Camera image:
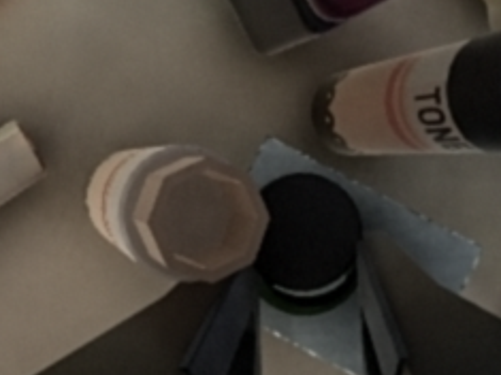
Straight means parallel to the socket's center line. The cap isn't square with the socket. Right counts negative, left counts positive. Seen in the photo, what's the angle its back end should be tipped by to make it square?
3.0°
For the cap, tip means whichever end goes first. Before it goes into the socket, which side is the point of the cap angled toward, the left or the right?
It's angled toward the left.
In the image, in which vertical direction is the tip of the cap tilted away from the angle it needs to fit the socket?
Down
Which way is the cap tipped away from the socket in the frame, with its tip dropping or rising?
dropping
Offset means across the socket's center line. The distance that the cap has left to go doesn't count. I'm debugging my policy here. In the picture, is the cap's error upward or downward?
Upward
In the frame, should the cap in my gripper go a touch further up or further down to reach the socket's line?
down
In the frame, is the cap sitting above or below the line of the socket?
Above
